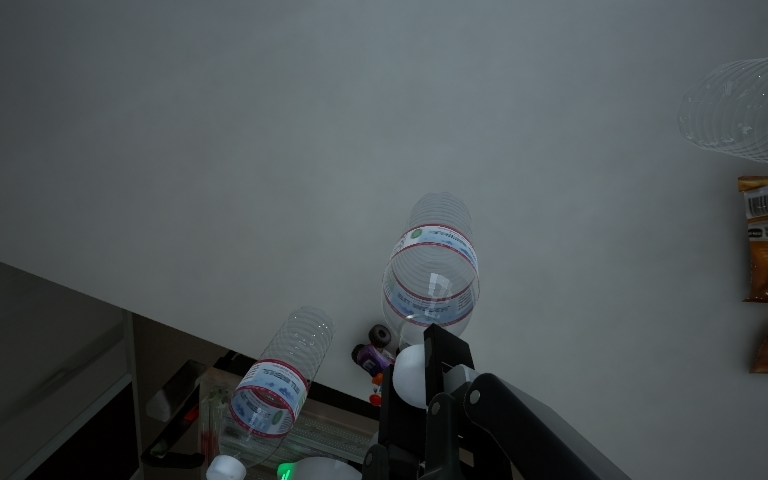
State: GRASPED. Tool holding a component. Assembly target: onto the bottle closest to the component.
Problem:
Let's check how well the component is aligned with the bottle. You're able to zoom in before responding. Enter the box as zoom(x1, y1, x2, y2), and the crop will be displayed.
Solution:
zoom(370, 280, 500, 410)
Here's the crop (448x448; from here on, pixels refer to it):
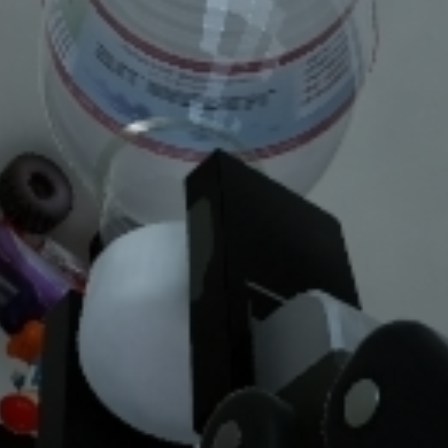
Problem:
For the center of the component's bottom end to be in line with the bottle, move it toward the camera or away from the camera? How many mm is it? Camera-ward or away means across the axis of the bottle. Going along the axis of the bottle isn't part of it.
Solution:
Away, 2.9 mm
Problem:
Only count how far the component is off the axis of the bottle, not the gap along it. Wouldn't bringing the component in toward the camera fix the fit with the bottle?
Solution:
No
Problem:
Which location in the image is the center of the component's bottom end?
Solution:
(191, 303)
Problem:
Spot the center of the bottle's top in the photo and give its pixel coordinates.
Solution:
(174, 237)
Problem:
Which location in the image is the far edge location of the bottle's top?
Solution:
(168, 294)
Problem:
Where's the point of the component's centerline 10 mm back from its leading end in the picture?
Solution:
(184, 360)
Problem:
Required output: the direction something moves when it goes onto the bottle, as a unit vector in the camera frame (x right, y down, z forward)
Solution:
[0.19, -0.41, 0.89]
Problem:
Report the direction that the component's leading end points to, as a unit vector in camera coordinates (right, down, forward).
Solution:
[0.20, -0.39, 0.90]
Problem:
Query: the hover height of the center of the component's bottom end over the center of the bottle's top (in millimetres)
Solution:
15.2 mm
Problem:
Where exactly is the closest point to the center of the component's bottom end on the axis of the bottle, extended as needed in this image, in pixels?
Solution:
(164, 315)
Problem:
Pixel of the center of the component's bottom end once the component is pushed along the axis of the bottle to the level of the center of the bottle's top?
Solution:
(199, 226)
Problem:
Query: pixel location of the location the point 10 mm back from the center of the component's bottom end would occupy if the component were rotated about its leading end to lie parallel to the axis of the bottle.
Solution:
(184, 362)
